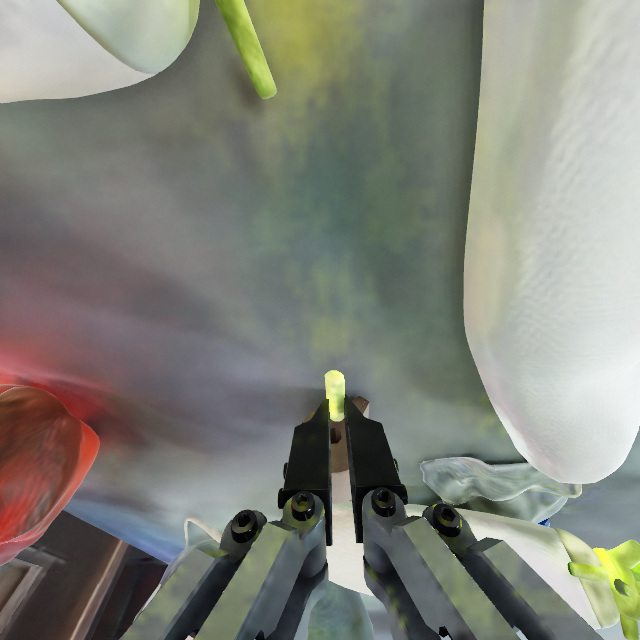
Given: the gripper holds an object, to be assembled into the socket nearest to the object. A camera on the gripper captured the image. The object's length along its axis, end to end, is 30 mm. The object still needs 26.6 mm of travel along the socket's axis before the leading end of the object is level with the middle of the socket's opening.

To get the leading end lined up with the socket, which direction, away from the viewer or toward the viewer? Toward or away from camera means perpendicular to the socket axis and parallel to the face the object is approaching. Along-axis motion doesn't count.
Away

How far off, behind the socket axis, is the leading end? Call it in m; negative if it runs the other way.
-0.006

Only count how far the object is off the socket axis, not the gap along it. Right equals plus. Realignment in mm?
-3 mm

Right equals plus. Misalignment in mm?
3 mm
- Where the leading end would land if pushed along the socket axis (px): (338, 444)
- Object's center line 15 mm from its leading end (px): (335, 396)
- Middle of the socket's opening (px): (332, 435)
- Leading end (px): (336, 416)
